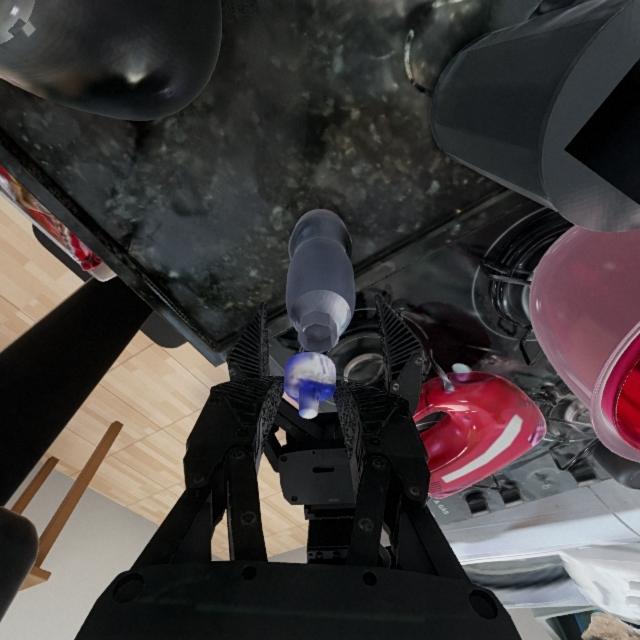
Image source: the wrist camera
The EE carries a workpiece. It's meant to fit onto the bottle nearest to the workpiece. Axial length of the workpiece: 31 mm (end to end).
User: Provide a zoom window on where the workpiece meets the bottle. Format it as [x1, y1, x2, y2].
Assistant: [220, 300, 380, 460]
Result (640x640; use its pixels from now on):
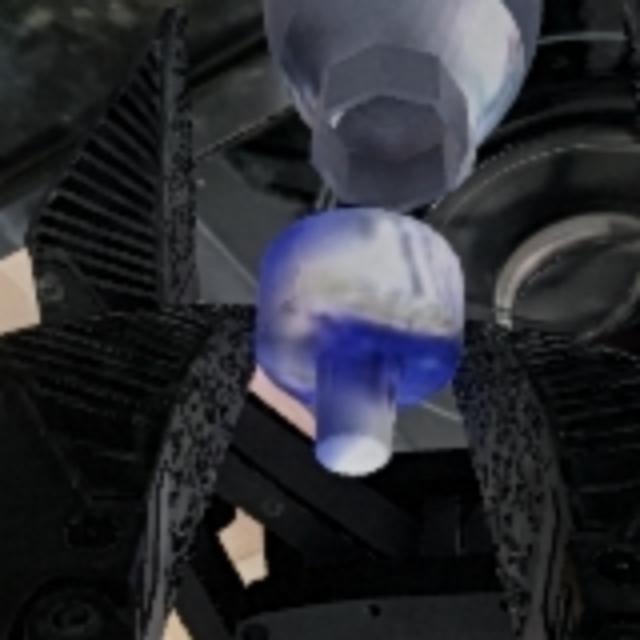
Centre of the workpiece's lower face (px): (361, 274)
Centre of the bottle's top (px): (389, 152)
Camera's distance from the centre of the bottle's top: 20.9 cm
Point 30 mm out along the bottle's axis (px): (388, 286)
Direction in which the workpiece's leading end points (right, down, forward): [0.02, -0.66, 0.75]
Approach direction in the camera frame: [0.00, -0.56, 0.83]
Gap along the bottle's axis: 15.0 mm
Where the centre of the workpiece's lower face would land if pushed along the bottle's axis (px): (363, 210)

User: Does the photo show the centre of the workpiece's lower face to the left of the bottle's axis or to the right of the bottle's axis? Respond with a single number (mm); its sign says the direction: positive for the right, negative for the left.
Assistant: -3.8

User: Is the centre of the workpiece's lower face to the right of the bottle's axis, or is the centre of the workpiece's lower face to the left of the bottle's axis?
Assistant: Left

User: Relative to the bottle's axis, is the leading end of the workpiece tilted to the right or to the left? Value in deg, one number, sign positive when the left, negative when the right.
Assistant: -1

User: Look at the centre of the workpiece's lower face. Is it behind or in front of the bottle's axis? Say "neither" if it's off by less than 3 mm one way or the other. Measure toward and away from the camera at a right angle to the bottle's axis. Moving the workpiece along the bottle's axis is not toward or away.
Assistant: Behind

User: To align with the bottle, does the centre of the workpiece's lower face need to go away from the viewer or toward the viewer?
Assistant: Toward

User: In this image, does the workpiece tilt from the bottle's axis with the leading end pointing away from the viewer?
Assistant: No
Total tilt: 8 degrees
